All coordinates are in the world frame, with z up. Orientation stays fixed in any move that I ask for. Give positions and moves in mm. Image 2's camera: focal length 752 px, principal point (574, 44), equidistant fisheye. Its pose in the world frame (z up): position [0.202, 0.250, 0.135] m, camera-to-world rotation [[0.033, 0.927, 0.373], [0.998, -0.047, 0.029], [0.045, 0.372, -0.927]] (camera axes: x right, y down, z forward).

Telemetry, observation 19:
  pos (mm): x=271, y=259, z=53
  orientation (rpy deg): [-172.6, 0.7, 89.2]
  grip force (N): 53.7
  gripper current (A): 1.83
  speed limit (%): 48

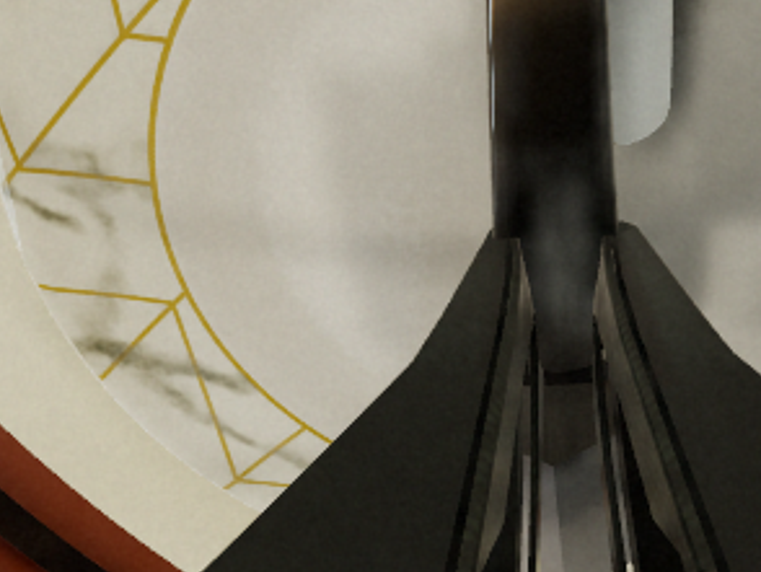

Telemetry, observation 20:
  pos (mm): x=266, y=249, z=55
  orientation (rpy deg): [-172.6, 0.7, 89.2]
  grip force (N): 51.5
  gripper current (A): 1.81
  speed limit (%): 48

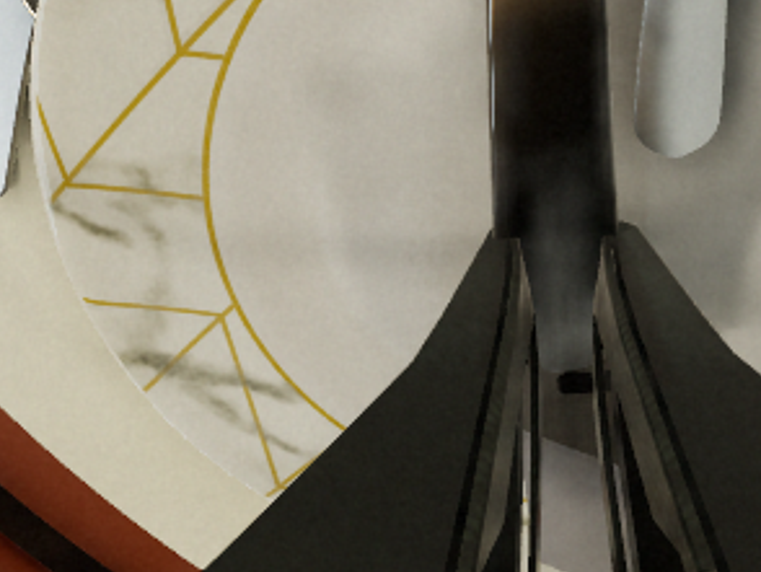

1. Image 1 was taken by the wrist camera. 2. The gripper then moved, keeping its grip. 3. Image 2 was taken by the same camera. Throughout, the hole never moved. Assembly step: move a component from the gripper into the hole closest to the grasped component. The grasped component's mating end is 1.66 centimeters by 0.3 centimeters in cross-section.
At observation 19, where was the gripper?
x=271, y=259, z=53
